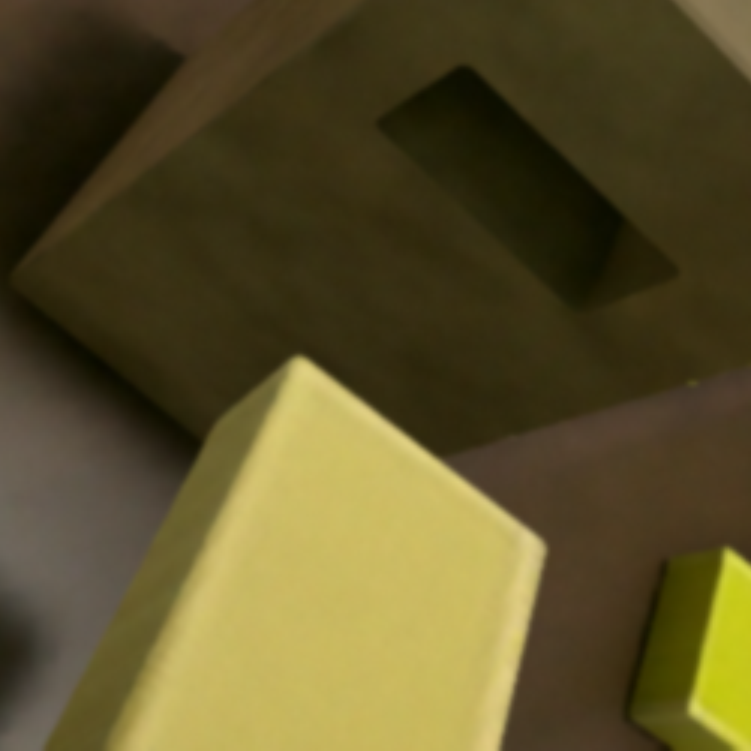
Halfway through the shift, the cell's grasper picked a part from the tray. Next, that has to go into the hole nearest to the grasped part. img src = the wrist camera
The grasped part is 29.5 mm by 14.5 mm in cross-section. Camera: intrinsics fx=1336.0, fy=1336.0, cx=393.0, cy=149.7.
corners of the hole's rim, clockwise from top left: (371, 122), (465, 61), (685, 274), (578, 315)
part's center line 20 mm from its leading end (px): (310, 667)
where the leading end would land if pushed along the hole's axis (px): (491, 262)
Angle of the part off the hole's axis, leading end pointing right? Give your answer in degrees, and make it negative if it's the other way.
-5
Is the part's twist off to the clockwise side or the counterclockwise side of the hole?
counterclockwise
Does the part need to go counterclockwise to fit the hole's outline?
No
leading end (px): (381, 479)
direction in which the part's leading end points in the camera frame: [0.28, -0.56, 0.78]
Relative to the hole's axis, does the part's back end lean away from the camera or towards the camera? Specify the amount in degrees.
towards, 12°
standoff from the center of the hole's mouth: 27.8 mm
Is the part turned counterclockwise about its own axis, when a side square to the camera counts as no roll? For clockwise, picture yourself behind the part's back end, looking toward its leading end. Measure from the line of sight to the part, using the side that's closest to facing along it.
no
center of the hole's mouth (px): (525, 197)
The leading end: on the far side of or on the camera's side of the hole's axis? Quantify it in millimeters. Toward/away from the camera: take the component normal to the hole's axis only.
far side, 12.0 mm
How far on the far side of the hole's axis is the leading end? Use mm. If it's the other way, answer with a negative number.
12.0
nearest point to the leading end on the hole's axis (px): (412, 421)
